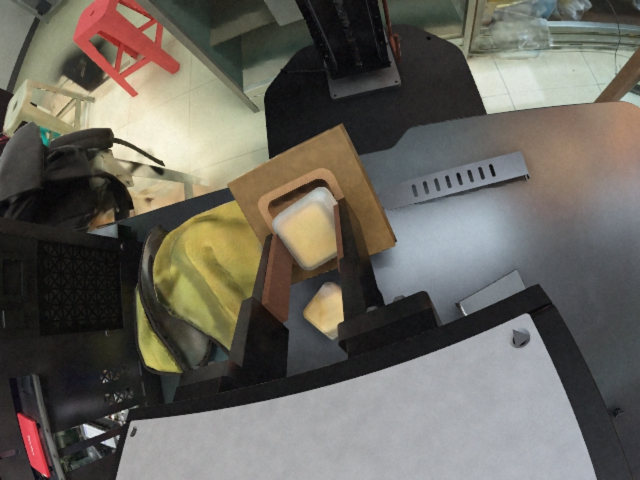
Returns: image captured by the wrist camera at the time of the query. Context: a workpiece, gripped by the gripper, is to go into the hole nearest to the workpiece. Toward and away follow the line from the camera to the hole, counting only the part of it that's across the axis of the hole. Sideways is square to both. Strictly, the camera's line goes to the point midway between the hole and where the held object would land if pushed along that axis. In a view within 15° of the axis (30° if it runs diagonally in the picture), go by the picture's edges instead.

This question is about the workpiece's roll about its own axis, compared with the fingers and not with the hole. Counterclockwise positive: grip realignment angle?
-6°
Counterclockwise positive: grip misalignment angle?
+6°
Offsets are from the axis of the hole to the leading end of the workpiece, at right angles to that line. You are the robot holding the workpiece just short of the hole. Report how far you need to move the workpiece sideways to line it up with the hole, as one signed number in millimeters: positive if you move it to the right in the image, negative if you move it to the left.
-5.0 mm
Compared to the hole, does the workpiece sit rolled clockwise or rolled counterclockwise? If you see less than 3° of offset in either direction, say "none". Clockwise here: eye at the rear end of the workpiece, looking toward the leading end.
Counterclockwise
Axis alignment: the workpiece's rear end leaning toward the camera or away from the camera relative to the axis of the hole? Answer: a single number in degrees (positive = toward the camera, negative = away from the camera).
4
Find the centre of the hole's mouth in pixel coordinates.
(309, 219)
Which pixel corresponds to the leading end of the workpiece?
(316, 226)
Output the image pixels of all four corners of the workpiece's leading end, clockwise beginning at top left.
(273, 216), (324, 182), (360, 236), (309, 266)
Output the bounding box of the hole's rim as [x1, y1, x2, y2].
[264, 175, 354, 259]
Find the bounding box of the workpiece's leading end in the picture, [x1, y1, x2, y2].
[273, 182, 360, 266]
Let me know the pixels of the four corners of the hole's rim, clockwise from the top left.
(264, 203), (324, 175), (354, 236), (296, 259)
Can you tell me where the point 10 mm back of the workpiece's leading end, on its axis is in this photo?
(313, 232)
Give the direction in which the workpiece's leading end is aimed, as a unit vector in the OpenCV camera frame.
[0.16, -0.35, 0.92]
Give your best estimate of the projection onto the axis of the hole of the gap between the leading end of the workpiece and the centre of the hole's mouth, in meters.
0.0054 m
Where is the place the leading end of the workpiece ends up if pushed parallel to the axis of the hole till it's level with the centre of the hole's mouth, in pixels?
(318, 222)
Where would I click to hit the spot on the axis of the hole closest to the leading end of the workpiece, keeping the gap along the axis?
(307, 223)
